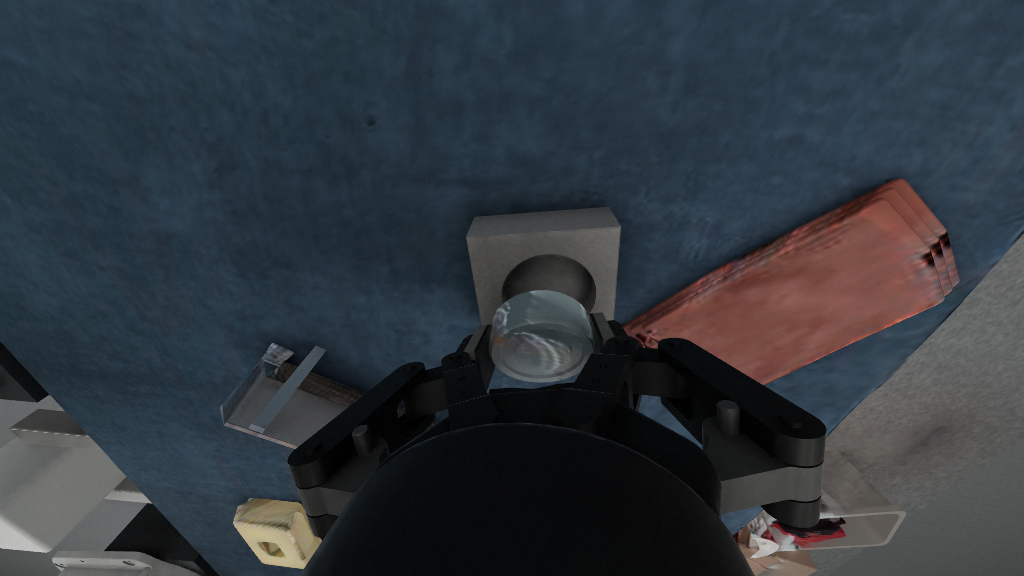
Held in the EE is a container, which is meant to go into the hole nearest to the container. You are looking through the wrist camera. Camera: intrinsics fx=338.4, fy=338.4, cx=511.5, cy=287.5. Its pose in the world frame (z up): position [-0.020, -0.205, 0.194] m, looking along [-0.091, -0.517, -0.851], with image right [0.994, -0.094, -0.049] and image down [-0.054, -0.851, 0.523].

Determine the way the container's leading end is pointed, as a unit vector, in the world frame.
[-0.01, 0.22, -0.98]
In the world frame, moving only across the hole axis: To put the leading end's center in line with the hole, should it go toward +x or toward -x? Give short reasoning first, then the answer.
Move to the right ≈ 5.4 mm, along [1.00, 0.00, 0.00]
Move away from the viewer ≈ -5.8 mm, along [0.00, -1.00, 0.00]
x: 5.4 × 1.0 + -5.8 × 0.0 = 5.4 mm
=> +x
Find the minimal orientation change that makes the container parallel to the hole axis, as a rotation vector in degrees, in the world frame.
[-12, -1, 0]
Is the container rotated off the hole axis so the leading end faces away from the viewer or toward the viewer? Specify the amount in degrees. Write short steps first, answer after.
If it were straight, the container would be seen about 37° from end-on
It's seen about 50° from end-on
Its rear end leans 50 - 37 = 13° away from the viewer, so its leading end points toward the viewer
=> Toward, 13°
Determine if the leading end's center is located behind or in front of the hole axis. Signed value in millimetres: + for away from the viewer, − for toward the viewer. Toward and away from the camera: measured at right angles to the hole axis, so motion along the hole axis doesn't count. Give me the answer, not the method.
5.8
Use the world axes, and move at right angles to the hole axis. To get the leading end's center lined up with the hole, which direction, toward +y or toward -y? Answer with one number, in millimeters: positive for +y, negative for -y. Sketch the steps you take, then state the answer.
Move to the right ≈ 5.4 mm, along [1.00, 0.00, 0.00]
Move away from the viewer ≈ -5.8 mm, along [0.00, -1.00, 0.00]
y: 5.4 × 0.0 + -5.8 × -1.0 = 5.8 mm
=> 5.8
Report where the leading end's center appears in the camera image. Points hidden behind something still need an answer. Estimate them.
(540, 321)
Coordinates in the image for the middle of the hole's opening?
(548, 296)
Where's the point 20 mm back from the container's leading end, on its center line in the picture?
(541, 352)
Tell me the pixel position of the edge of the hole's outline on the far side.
(550, 333)
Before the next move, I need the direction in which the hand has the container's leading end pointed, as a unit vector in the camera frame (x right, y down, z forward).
[0.02, -0.69, 0.72]
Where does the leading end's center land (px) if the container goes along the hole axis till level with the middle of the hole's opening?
(539, 305)
